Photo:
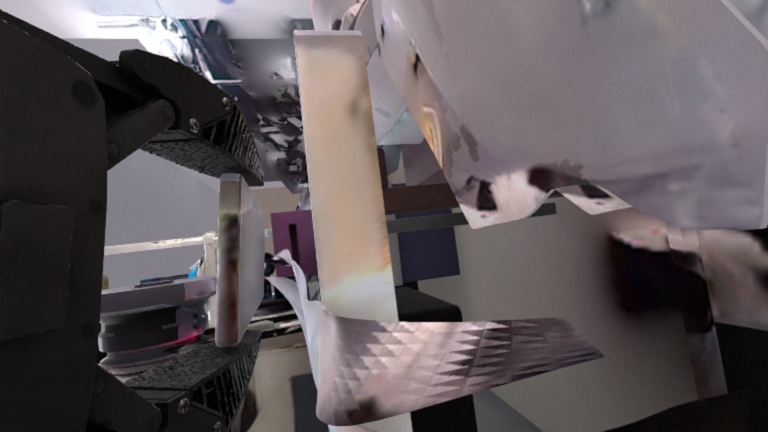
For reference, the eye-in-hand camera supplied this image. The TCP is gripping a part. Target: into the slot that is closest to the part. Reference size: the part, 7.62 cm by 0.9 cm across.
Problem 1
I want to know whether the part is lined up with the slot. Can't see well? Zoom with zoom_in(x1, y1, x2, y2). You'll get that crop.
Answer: zoom_in(130, 140, 380, 390)
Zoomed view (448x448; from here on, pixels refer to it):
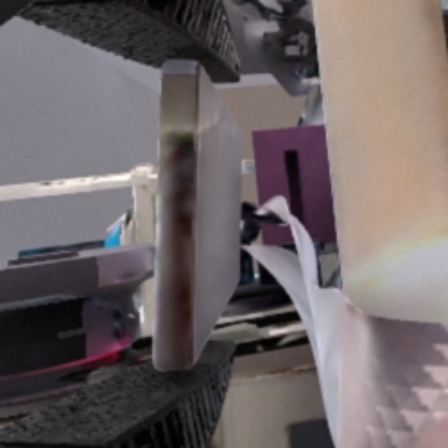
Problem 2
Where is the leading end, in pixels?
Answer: (231, 206)
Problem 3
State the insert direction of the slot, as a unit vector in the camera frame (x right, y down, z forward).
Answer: [-0.19, 0.11, 0.98]
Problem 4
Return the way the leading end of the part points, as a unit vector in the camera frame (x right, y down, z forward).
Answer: [-0.27, 0.10, 0.96]
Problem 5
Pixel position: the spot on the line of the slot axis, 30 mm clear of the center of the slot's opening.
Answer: (292, 196)
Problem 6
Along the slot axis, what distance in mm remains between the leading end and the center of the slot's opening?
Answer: Can't tell exactly when looking along the axis: roughly 180 to 234 mm. A side view would help.
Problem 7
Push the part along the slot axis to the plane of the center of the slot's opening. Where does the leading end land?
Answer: (270, 205)
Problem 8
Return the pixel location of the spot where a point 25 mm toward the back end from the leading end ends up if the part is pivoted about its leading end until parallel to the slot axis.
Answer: (223, 206)
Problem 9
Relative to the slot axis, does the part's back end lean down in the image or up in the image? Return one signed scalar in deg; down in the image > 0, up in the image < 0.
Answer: 0
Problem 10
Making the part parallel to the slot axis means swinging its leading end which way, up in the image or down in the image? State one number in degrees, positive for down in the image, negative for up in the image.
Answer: 0
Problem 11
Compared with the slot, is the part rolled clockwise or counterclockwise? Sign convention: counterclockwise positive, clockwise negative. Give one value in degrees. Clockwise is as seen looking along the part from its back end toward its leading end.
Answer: -6
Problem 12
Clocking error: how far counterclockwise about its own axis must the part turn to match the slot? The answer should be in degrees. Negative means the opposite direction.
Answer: 6
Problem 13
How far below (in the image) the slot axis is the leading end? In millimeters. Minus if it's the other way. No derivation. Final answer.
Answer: 6.7
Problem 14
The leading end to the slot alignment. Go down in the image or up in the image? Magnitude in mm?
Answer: 6.7 mm up
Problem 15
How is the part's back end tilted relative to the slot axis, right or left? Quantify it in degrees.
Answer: 4° right
